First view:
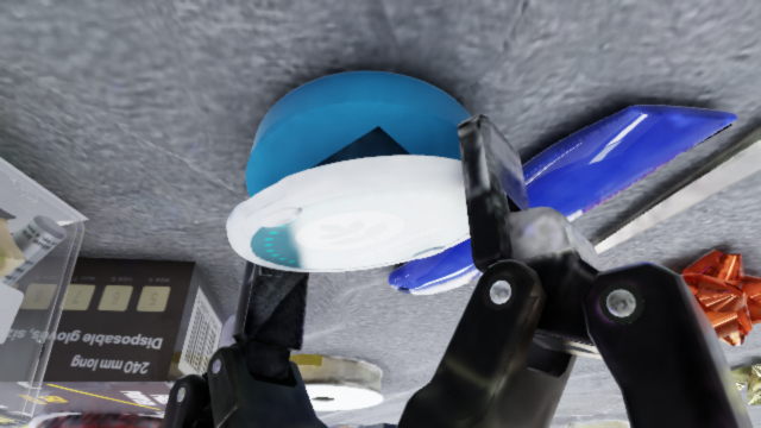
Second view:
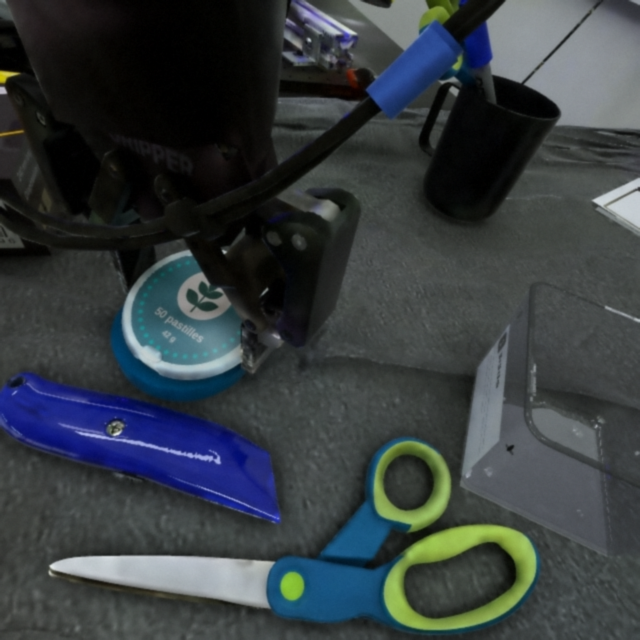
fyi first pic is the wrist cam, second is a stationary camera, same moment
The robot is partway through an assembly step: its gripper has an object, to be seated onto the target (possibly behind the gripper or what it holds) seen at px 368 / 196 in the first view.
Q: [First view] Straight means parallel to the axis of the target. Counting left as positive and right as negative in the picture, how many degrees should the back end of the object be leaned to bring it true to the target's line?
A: 9°

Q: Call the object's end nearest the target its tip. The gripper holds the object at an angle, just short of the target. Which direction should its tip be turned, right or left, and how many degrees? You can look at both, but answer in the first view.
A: Right, 9 degrees

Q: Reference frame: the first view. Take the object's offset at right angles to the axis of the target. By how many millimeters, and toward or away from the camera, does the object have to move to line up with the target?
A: 6.1 mm away from the camera.

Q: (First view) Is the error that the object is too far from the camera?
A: No

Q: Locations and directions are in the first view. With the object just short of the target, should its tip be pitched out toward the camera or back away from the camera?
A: Back away from the camera

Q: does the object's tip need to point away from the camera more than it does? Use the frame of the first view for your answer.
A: yes
